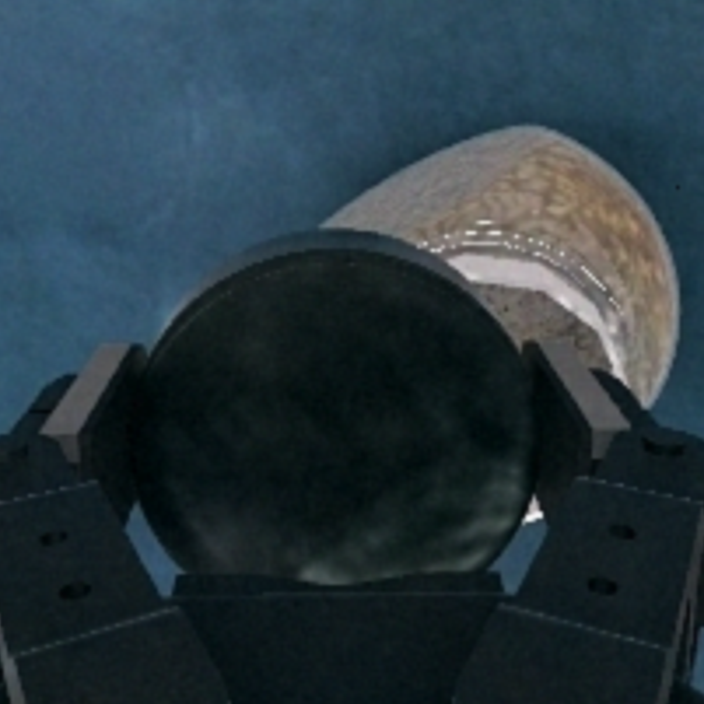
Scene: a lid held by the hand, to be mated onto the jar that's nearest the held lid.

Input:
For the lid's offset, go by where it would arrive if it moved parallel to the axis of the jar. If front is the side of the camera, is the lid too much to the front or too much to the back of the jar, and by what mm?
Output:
Too much to the front, 14 mm.

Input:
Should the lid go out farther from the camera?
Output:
Yes

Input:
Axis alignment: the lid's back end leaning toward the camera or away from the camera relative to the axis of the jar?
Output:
toward

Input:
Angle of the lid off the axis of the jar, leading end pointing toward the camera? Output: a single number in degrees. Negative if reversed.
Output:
-3.8

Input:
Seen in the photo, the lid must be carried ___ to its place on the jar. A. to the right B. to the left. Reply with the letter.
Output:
A

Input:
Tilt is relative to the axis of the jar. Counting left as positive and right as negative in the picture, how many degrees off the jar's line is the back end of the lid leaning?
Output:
-5.9°

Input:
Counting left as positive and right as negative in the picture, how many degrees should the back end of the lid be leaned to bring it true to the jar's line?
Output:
5.9°

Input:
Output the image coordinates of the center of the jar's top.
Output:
[484, 408]

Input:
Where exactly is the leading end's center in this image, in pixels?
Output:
[334, 412]

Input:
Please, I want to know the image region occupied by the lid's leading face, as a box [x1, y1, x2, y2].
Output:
[144, 229, 523, 579]

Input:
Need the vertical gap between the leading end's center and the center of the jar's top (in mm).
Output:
30

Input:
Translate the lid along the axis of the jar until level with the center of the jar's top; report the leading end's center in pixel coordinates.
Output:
[348, 340]
